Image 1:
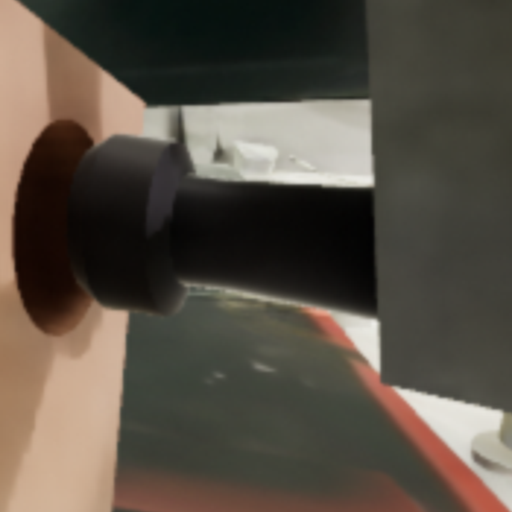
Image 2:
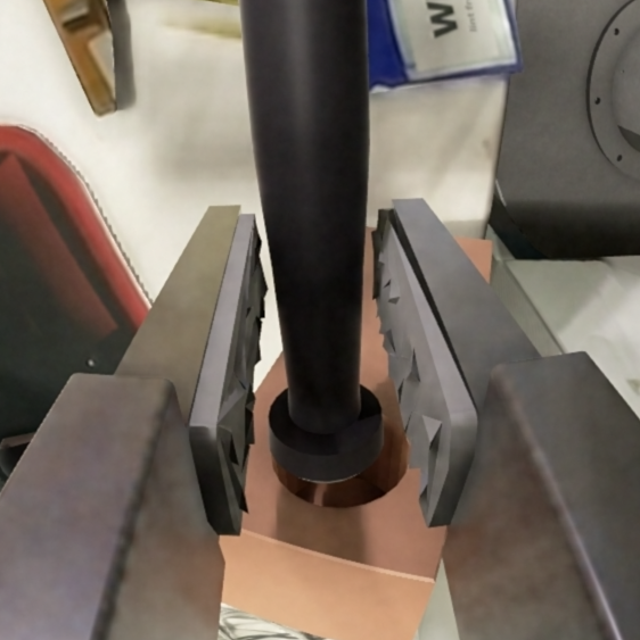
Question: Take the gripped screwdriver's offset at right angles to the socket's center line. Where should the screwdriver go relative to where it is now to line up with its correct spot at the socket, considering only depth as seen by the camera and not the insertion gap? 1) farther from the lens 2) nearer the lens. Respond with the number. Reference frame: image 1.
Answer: 2
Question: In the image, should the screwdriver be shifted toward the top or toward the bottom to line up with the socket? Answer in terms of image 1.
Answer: Toward the bottom
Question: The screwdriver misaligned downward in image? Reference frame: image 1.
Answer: No
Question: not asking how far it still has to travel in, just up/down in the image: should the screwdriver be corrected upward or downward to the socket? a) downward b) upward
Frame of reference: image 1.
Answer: a
